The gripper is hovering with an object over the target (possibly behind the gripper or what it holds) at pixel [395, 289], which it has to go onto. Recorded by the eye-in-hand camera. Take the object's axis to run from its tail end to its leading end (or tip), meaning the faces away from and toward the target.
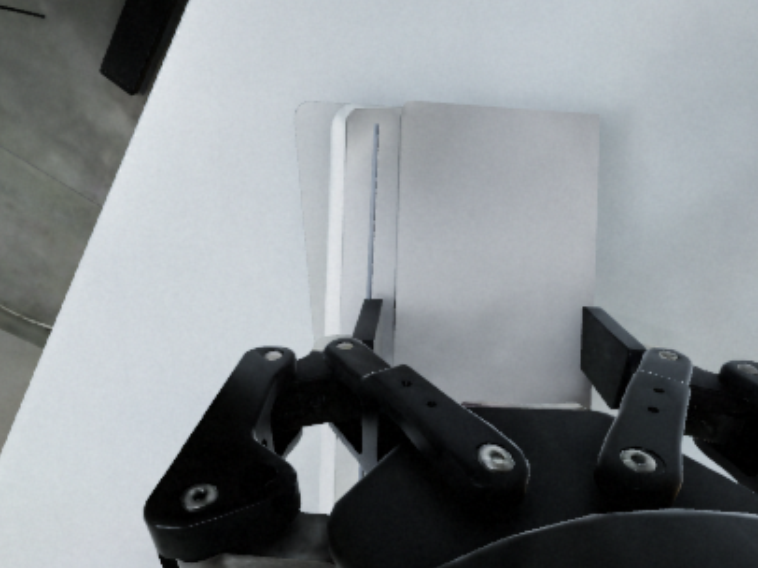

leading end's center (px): (447, 331)
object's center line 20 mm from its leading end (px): (453, 330)
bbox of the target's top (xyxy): [291, 100, 502, 417]
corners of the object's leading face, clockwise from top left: (331, 112), (573, 123), (561, 548), (318, 544)
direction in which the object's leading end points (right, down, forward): [-0.03, 0.00, 1.00]
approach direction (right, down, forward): [-0.03, -0.49, 0.87]
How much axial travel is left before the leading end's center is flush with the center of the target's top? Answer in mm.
Hard to tell at this size: about 41 to 65 mm. A closer look would help.
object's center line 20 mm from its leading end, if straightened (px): (453, 357)
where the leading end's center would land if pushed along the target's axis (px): (434, 280)
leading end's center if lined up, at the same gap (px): (397, 343)
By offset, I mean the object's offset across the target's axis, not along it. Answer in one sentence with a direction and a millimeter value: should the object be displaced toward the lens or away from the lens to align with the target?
It should be displaced 3 mm away from the lens.
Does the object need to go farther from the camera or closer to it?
Farther from the camera, by 3 mm.
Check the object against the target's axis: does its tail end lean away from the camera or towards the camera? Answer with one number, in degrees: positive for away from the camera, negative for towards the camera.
-29
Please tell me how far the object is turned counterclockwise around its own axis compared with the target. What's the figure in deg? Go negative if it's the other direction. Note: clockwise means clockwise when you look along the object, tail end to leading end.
-1
